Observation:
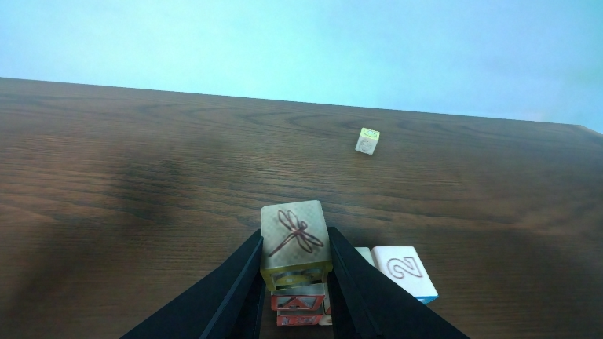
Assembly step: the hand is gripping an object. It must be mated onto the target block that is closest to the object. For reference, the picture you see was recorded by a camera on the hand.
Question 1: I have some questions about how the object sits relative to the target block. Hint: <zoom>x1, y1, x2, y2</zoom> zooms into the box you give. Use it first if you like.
<zoom>250, 220, 360, 330</zoom>
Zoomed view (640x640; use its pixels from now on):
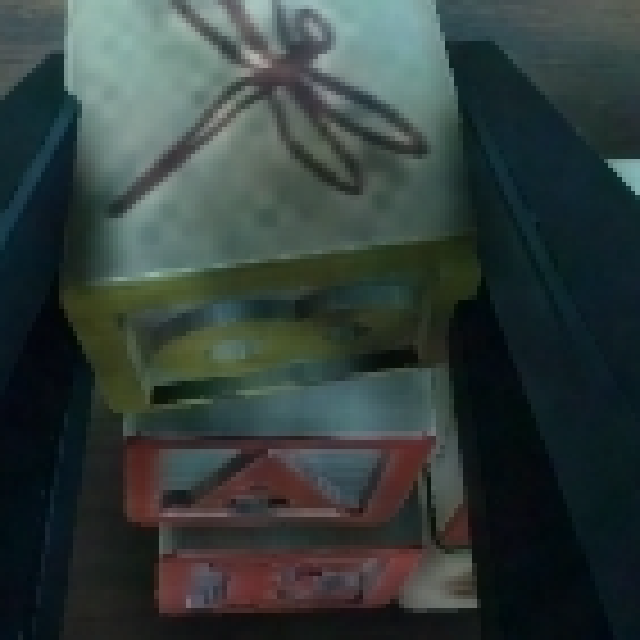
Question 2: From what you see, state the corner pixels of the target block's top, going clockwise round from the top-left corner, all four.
[152, 129], [405, 135], [437, 441], [127, 441]
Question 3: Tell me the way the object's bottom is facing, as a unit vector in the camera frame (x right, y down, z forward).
[0.01, 0.72, 0.69]
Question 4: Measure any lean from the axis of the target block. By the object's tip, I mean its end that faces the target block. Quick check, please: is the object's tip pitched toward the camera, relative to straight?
No
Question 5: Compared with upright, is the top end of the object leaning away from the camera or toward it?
toward
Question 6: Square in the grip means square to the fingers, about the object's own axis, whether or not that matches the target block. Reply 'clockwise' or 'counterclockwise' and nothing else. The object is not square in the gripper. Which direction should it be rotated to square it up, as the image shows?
clockwise
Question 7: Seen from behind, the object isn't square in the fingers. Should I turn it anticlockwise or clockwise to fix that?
clockwise
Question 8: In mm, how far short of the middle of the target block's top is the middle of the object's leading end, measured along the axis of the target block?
13.1 mm
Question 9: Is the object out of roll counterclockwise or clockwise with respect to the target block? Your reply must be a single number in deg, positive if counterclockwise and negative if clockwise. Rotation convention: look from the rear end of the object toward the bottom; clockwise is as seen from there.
6
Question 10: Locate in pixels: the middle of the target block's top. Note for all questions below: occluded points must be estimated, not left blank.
[281, 271]
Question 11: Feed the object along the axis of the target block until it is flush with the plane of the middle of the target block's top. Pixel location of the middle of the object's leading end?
[259, 271]
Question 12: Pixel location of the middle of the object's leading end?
[269, 214]
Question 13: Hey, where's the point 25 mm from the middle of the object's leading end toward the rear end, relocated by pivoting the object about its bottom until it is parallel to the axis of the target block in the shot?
[292, 74]
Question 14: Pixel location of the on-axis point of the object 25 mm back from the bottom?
[259, 88]
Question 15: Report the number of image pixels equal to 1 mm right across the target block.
9.7
